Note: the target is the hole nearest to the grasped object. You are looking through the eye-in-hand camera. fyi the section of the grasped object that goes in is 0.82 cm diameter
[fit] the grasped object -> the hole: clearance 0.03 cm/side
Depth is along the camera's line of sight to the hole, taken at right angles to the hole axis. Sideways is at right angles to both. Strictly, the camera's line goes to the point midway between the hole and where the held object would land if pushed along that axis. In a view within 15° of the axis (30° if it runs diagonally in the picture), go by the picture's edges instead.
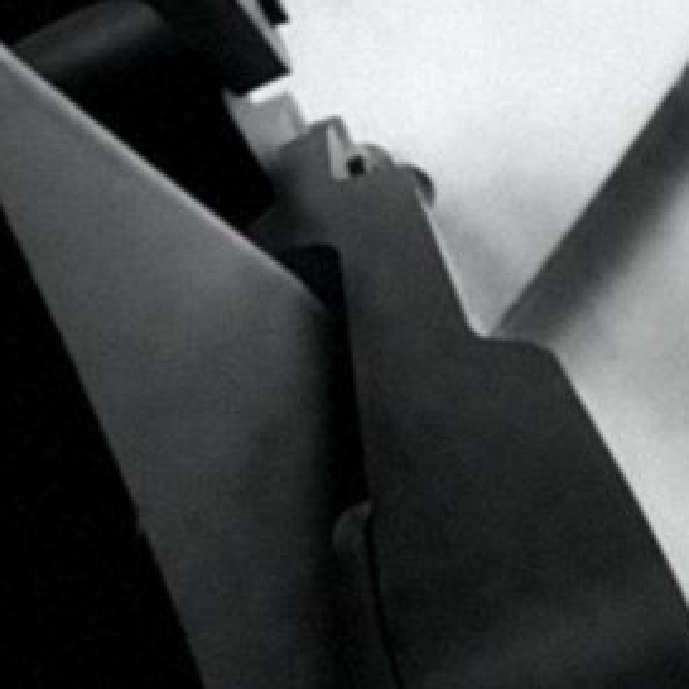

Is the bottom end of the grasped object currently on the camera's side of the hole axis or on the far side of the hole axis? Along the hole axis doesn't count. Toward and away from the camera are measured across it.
far side
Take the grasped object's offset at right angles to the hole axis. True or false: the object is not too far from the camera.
False
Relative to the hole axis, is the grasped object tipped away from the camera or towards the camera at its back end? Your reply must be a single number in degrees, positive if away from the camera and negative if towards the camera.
-5
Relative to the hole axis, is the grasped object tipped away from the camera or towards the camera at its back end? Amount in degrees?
5 degrees towards
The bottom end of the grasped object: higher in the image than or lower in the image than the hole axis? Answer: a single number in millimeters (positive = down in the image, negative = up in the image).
-6.3
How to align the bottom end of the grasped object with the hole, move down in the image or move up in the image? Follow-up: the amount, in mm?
6.3 mm down
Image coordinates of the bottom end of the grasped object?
(369, 167)
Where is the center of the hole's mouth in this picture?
(406, 192)
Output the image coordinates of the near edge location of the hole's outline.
(428, 177)
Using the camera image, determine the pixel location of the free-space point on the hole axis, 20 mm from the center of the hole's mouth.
(345, 239)
